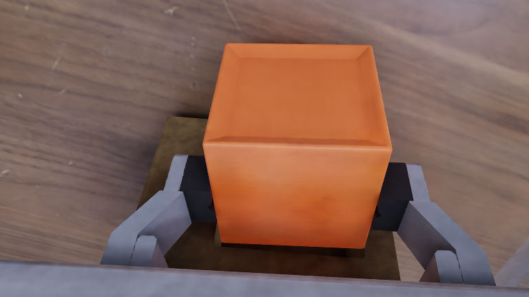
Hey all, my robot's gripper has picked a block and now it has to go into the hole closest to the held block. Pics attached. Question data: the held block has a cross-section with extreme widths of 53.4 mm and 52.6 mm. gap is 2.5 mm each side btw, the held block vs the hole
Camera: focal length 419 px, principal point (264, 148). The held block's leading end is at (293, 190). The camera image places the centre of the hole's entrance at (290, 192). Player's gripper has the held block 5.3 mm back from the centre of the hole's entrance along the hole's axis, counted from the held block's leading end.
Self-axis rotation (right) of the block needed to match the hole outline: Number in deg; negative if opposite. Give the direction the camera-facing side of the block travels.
0.0

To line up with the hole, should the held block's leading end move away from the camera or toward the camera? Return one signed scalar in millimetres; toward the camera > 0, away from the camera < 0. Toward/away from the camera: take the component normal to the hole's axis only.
-3.0

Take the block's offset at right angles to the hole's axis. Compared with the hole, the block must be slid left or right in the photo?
Left

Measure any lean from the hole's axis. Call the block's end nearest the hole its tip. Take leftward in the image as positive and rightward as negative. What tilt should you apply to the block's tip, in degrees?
4.5°

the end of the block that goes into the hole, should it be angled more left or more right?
left

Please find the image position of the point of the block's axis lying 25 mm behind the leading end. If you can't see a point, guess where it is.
(294, 149)

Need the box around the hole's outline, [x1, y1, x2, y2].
[213, 139, 365, 259]

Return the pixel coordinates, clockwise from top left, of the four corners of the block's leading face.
(236, 143), (353, 146), (364, 250), (220, 243)

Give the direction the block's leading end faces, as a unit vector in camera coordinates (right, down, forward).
[0.03, 0.69, 0.73]

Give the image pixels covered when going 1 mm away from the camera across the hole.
1.8

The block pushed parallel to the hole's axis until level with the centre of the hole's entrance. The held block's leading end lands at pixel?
(291, 198)
